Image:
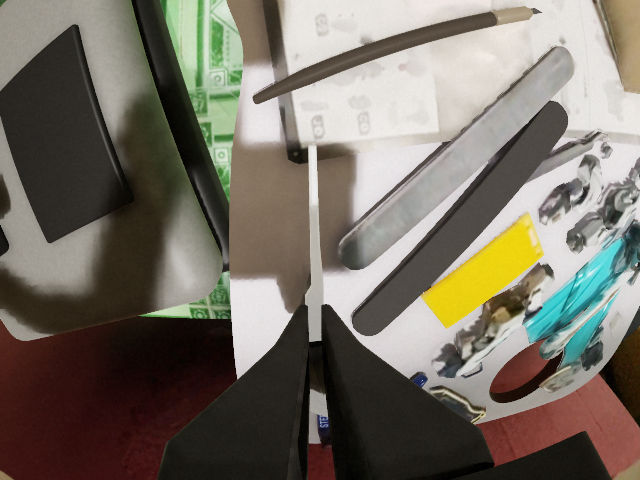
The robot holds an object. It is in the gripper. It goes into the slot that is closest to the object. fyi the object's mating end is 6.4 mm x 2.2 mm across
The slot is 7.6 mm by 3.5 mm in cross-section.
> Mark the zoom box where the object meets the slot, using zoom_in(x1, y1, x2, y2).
zoom_in(250, 270, 360, 380)
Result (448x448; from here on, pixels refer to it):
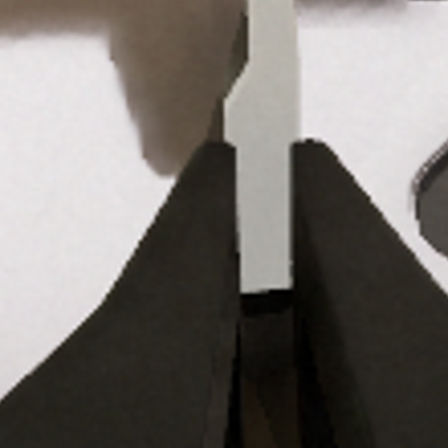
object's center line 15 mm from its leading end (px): [261, 163]
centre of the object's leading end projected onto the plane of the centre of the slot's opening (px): [272, 306]
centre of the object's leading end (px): [266, 286]

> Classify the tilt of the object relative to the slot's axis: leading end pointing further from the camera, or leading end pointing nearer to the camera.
further

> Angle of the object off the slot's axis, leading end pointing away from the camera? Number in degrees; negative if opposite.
5.2
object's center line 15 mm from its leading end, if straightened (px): [227, 161]
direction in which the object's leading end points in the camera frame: [0.02, 0.89, 0.45]

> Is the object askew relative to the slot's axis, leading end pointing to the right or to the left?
left

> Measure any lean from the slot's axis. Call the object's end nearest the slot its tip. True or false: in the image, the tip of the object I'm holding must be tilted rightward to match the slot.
True

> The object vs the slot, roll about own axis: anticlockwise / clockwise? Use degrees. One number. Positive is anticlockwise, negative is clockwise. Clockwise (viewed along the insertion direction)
5.8
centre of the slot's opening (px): [252, 304]
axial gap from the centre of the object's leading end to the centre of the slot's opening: 2.6 mm
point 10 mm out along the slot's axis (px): [227, 226]

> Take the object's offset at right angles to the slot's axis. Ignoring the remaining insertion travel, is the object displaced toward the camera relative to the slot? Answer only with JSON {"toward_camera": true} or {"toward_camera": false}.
{"toward_camera": true}

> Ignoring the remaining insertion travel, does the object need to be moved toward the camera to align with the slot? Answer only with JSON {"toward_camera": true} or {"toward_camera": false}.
{"toward_camera": false}
